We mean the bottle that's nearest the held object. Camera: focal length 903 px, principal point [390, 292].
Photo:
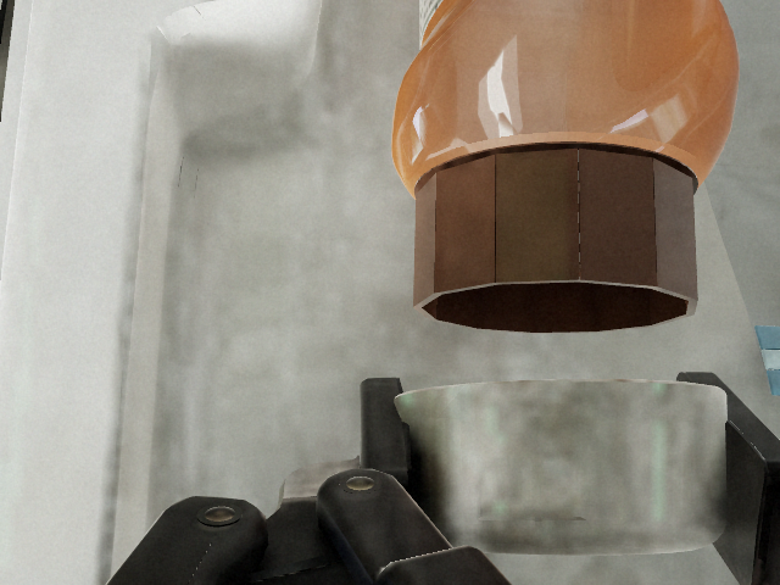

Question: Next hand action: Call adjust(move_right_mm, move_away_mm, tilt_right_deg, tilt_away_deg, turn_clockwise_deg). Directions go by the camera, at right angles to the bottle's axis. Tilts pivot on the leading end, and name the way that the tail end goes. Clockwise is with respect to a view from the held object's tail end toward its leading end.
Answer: adjust(-0.3, -0.2, -2, 0, 0)

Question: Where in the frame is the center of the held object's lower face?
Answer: [554, 396]

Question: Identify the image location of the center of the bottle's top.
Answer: [552, 311]

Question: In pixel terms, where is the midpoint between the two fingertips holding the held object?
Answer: [533, 413]

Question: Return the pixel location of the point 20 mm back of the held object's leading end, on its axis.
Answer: [559, 518]

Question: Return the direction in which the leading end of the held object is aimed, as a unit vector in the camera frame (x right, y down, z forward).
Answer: [0.00, -0.98, 0.20]

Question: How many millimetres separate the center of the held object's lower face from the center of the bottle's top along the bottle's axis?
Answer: 14.4 mm

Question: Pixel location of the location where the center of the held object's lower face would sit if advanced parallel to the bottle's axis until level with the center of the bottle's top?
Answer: [553, 312]

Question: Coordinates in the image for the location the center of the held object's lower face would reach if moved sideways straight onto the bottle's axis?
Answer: [552, 396]

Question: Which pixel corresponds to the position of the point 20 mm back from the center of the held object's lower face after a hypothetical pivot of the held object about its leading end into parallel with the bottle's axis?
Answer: [555, 518]
